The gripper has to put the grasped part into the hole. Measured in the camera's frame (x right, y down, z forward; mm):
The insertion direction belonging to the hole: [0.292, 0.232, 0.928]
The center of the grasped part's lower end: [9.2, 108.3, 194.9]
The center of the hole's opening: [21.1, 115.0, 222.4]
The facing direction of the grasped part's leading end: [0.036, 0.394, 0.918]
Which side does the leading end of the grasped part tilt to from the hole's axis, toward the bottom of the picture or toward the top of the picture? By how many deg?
9° down
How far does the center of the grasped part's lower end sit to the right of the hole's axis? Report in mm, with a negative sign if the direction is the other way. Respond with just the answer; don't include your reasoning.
-3.2
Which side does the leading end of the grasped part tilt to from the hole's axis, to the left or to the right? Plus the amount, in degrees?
15° left
